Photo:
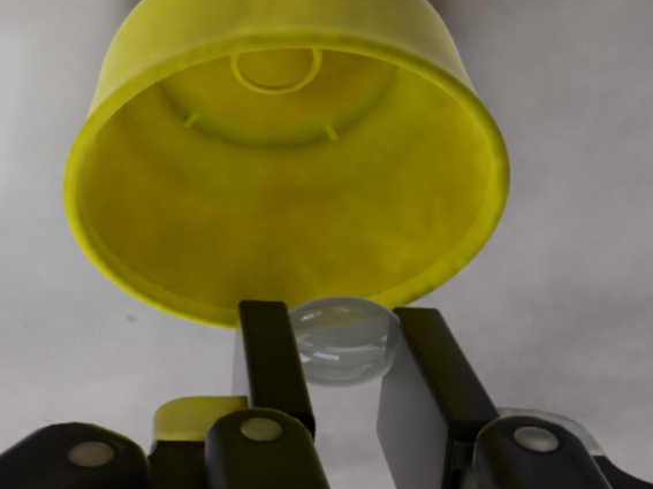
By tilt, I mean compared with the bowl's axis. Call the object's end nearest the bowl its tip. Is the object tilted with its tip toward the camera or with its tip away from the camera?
It's tilted 3° with its tip toward the camera.
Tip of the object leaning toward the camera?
Yes
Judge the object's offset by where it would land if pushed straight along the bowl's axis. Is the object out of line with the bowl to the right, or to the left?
right
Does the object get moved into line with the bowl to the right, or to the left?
left
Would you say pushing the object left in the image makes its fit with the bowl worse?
No
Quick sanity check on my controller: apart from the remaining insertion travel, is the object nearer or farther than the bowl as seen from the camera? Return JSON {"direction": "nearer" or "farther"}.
{"direction": "farther"}
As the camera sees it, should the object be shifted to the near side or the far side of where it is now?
the near side
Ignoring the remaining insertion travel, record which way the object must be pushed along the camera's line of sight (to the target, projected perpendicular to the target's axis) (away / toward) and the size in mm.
Toward, 22 mm
